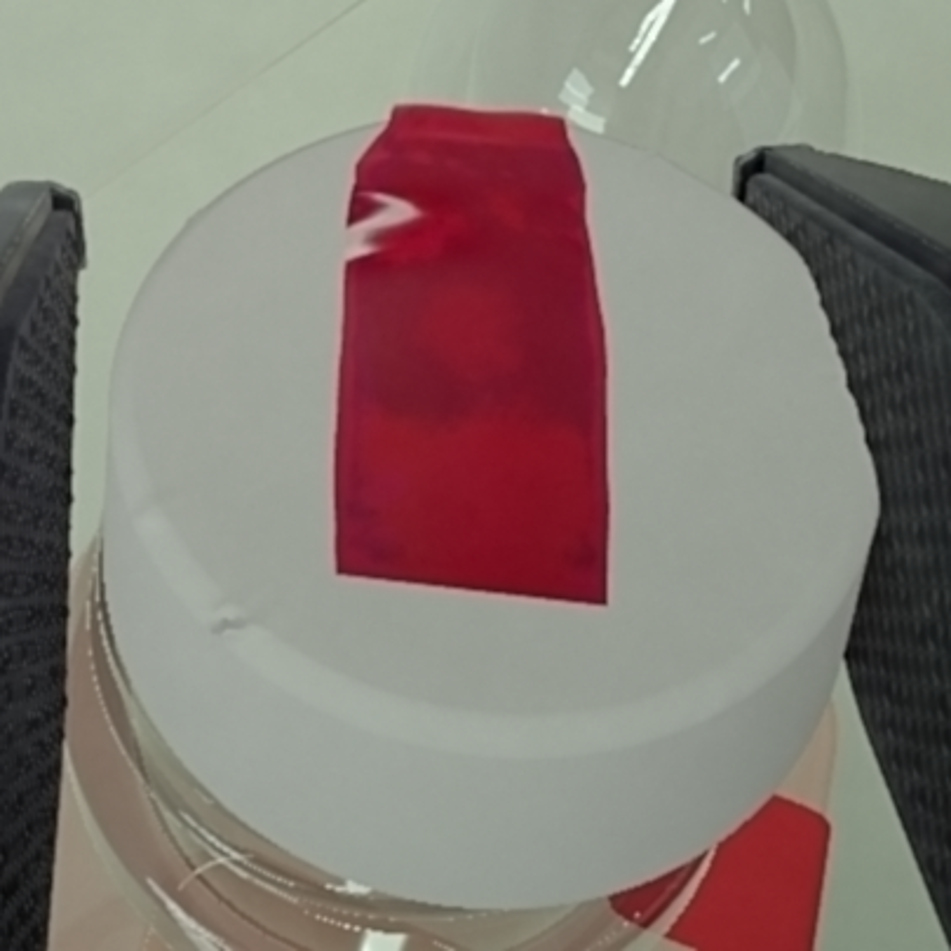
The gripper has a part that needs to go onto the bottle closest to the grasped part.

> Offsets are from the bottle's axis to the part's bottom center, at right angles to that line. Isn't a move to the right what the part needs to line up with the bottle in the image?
No
